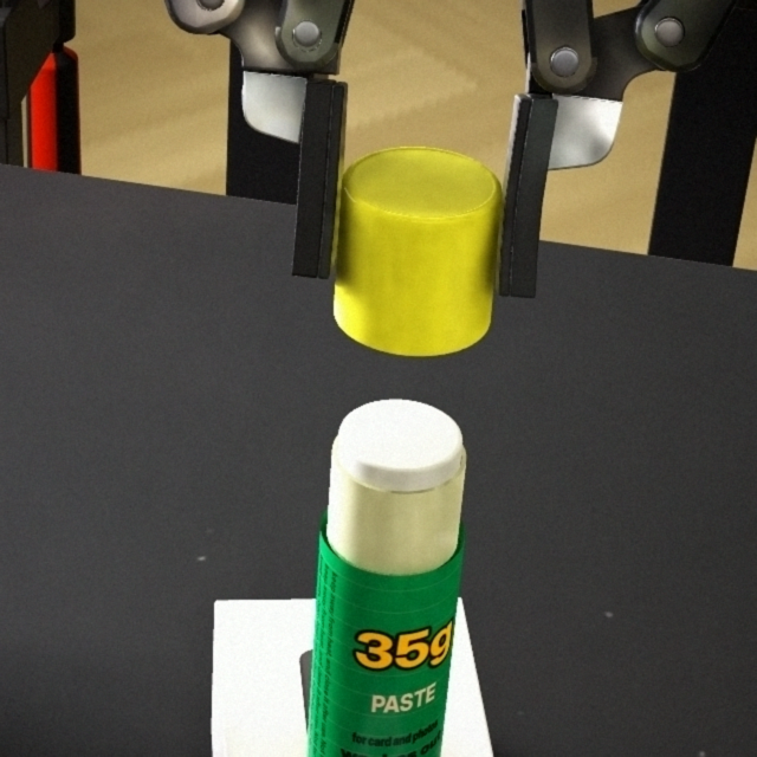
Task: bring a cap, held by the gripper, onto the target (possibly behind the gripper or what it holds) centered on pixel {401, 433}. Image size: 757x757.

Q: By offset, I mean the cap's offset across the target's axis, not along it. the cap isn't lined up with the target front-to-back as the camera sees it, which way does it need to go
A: forward, toward the camera
